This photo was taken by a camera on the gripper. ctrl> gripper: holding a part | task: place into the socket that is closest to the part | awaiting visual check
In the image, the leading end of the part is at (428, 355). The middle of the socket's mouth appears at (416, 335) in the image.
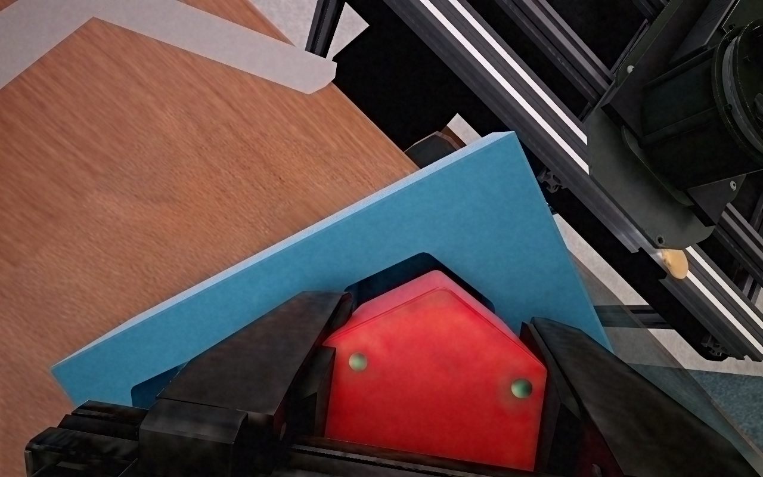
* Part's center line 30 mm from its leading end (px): (429, 400)
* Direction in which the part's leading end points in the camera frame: [0.11, 0.00, 0.99]
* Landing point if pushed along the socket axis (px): (428, 344)

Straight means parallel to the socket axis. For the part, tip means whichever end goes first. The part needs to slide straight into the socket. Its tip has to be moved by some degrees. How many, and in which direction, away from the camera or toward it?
14 degrees, toward the camera.

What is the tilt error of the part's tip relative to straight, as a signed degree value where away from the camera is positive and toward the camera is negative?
+14°

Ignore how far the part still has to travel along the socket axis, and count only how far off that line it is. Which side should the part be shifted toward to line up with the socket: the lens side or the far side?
the lens side

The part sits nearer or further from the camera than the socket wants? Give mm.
Further, 2 mm.
